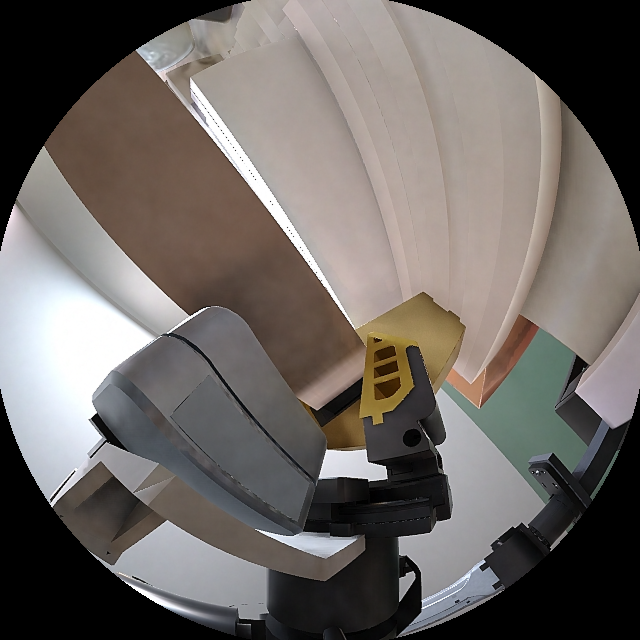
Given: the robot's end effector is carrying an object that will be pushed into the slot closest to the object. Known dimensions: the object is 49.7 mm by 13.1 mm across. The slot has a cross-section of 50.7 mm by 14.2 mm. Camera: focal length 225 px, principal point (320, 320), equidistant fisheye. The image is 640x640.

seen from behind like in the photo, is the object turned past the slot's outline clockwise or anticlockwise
clockwise

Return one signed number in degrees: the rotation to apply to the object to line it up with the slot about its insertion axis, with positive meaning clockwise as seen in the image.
-2.5

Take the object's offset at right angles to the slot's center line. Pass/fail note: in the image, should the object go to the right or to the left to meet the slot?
To the right

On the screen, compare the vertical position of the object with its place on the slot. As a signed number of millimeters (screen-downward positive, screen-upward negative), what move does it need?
+5.0 mm

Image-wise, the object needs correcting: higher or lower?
Lower

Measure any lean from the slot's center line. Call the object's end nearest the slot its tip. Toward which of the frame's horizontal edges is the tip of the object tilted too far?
Toward the bottom edge

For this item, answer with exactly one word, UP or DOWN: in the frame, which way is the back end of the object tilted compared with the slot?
UP

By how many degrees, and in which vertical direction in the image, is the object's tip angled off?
8.6° down

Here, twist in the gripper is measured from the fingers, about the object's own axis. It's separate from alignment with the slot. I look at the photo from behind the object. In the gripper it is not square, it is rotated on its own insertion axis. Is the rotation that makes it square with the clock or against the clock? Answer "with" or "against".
with

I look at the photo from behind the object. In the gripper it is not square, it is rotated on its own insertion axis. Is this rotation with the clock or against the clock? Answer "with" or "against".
against

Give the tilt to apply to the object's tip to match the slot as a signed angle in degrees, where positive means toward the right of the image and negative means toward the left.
-6.7°

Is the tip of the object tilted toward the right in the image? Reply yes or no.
yes

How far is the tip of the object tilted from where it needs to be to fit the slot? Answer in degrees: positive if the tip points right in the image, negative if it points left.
+6.7°
